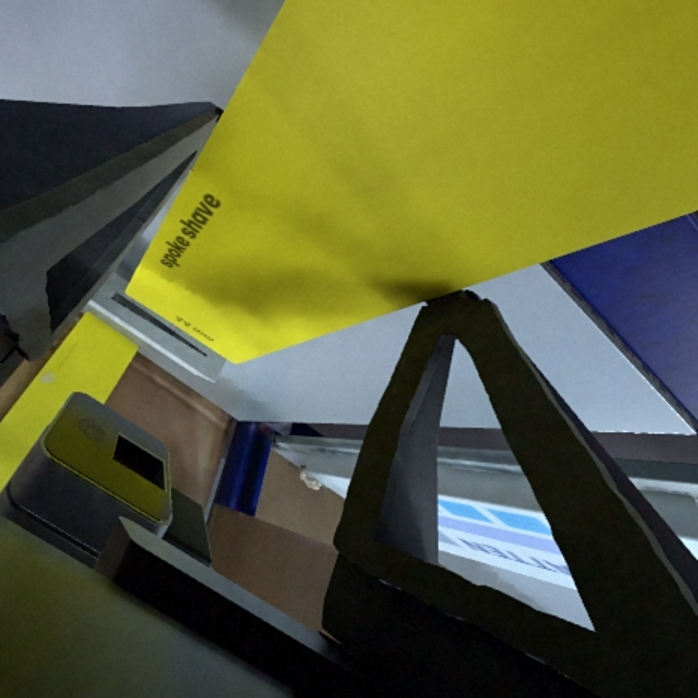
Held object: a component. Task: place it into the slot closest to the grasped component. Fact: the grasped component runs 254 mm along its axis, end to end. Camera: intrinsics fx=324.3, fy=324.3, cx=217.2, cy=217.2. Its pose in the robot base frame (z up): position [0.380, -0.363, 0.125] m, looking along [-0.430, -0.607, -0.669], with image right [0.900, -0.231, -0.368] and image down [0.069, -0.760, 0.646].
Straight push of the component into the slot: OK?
No. Swing the component's tail end 14.1° down in the image, pivoting on its leading end. Move the component 1 mm up in the image and 1 mm farther from the camera. Then push it straight in.
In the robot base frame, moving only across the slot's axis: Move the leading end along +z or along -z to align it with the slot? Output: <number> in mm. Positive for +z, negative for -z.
-1
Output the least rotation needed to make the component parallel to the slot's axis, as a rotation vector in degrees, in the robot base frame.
[9, -8, -8]
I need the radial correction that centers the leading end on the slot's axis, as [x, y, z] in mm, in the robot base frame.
[0.7, -0.2, -1.3]
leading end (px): [180, 328]
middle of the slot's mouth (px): [162, 325]
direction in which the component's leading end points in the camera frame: [-0.40, 0.49, 0.77]
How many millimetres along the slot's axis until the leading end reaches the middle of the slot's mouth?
Unclear from this far: about 27 to 51 mm. A closer look would help.
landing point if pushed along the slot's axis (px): [160, 326]
